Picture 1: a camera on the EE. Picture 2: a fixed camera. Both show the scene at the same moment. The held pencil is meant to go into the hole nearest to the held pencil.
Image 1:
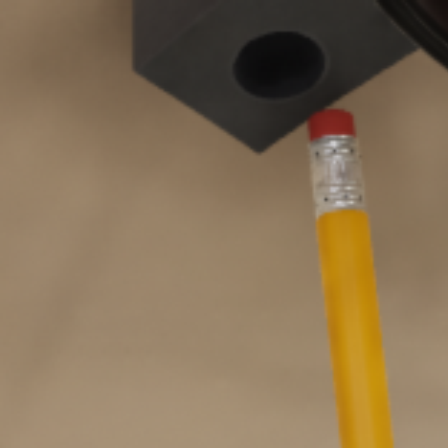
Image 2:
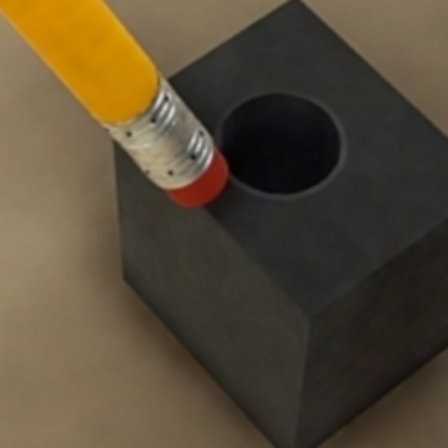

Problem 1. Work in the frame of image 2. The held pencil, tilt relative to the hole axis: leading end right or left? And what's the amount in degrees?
25 deg right
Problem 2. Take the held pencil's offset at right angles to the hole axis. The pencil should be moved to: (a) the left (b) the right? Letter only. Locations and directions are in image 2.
b
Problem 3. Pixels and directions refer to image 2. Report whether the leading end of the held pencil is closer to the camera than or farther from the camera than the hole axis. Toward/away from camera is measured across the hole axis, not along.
Closer
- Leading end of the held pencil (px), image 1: (330, 116)
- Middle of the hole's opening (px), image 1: (279, 66)
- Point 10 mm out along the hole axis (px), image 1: (285, 107)
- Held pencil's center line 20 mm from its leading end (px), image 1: (344, 238)
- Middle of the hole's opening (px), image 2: (280, 143)
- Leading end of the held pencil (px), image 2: (200, 180)
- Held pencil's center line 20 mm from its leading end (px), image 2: (107, 71)
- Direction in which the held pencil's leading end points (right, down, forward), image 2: [0.44, 0.48, 0.76]
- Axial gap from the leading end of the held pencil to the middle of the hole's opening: 3.1 mm
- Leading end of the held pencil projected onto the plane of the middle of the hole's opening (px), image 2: (200, 197)
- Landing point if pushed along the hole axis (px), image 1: (327, 104)
